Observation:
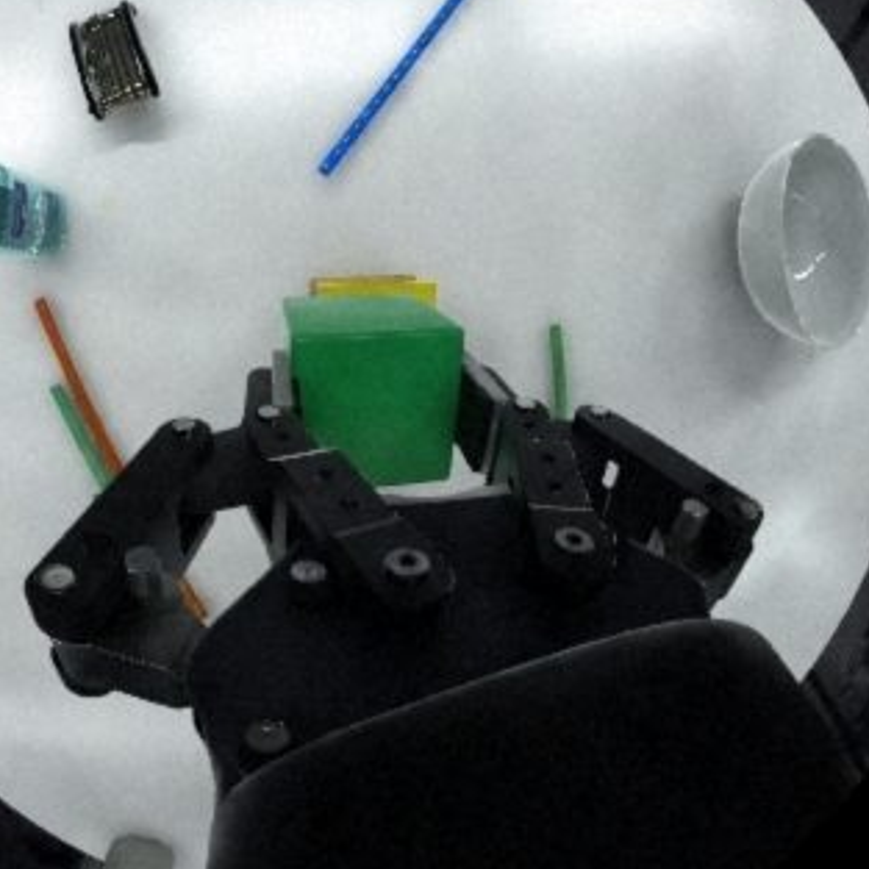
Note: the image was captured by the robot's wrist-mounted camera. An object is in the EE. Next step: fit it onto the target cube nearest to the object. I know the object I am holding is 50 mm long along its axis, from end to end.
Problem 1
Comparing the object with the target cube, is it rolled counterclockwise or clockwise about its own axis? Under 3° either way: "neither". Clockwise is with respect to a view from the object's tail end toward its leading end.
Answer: neither
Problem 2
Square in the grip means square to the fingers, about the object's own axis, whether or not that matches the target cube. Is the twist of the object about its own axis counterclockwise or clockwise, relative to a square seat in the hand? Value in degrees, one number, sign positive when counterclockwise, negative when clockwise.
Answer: +1
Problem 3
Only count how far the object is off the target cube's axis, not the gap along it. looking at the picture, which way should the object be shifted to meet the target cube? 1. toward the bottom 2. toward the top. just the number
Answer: 2
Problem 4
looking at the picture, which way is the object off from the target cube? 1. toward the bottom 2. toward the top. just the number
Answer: 1
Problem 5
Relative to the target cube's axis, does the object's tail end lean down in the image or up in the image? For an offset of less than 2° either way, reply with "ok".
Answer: down
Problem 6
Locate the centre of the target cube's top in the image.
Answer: [380, 342]
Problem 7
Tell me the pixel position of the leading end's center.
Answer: [348, 359]
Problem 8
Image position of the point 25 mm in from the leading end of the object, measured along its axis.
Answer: [361, 384]
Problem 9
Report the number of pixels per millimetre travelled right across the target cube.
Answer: 2.3
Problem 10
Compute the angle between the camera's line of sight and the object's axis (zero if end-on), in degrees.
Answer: 21
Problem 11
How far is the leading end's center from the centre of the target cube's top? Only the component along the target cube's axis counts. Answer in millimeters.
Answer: Unclear from nearly end-on: roughly 25 to 49 mm. A look from the side would help.
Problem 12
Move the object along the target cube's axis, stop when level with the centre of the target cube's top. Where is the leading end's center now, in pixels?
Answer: [341, 349]
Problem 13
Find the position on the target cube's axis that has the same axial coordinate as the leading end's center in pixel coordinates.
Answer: [393, 351]
